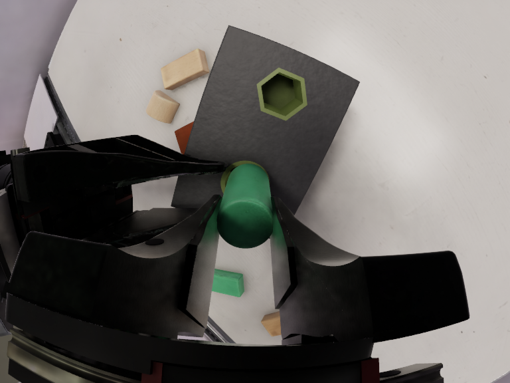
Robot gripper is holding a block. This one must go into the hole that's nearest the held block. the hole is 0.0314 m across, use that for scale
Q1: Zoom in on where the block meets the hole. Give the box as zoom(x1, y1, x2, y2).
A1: zoom(190, 140, 320, 270)
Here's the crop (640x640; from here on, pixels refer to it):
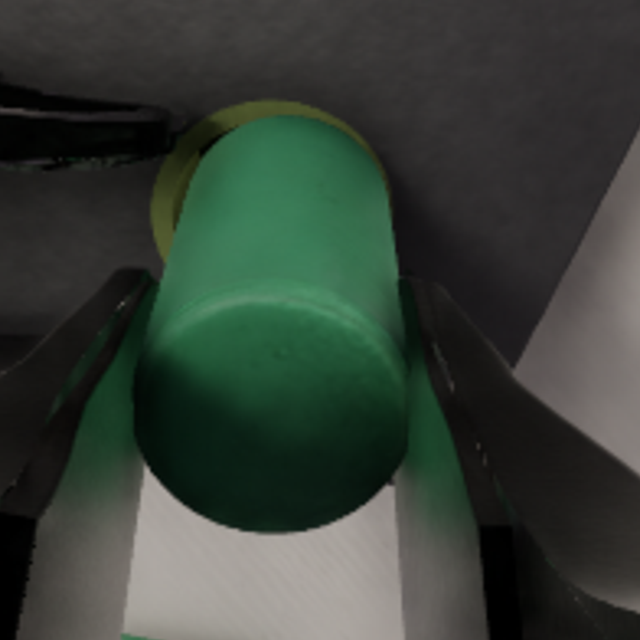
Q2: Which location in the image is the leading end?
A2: (287, 210)
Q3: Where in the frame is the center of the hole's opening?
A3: (271, 216)
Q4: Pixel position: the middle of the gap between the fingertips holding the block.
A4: (282, 263)
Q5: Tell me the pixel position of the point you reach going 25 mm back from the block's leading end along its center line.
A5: (282, 278)
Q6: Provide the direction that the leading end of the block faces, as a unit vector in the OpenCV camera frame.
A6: [0.00, -0.38, 0.92]
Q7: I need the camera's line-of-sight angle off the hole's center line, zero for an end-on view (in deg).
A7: 25.0
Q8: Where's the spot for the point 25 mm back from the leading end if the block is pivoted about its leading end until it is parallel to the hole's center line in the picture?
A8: (282, 290)
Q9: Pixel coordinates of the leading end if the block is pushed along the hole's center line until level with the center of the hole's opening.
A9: (288, 196)
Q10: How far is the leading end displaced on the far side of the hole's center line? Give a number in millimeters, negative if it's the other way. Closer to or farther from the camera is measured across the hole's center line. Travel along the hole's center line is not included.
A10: -3.7
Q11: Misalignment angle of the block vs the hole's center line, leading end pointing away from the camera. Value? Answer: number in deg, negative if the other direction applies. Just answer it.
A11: 4.2
